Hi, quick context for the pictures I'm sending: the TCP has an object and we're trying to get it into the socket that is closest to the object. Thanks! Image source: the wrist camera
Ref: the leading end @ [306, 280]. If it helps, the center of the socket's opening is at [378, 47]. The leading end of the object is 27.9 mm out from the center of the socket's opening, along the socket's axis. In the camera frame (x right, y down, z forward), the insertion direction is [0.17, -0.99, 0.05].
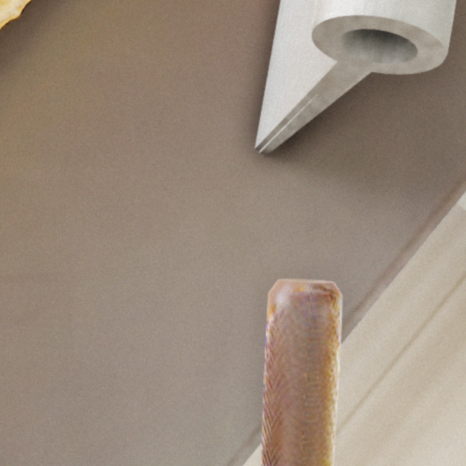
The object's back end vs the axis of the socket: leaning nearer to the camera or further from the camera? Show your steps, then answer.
If it were straight, the object would be seen about 86° from end-on
It's seen about 93° from end-on
Its back end leans 93 - 86 = 7° further from the camera, so its leading end points nearer to the camera
Answer: further

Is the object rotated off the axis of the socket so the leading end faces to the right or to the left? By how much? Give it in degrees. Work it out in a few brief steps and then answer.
Leading end at [306, 280]
20 mm back along its center line: [298, 454]
If it were straight, that would be at [276, 457]
The difference has a component of 20.7 px to the right
At about 8.83 px/mm, that's 20.7 / 8.83 = 2.3 mm
Its back end leans asin(2.3 / 20) = 7° that way, so its leading end points to the left
Answer: 7 deg left

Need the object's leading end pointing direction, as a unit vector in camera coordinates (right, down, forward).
[0.05, -0.99, -0.10]

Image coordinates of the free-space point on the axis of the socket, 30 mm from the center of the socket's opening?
[335, 304]

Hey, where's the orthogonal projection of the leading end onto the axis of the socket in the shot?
[338, 286]

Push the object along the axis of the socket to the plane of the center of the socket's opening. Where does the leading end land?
[346, 40]

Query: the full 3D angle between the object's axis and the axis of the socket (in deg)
11

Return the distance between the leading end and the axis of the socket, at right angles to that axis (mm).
3.7
